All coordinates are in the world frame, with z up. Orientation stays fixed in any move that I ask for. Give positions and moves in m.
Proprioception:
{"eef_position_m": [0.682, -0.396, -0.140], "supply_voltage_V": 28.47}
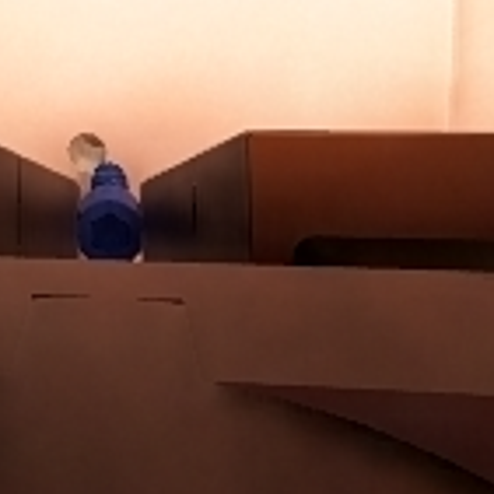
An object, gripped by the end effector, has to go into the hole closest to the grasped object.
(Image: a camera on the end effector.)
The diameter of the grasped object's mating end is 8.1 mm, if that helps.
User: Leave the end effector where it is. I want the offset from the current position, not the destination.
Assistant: [0.000, 0.000, 0.000]
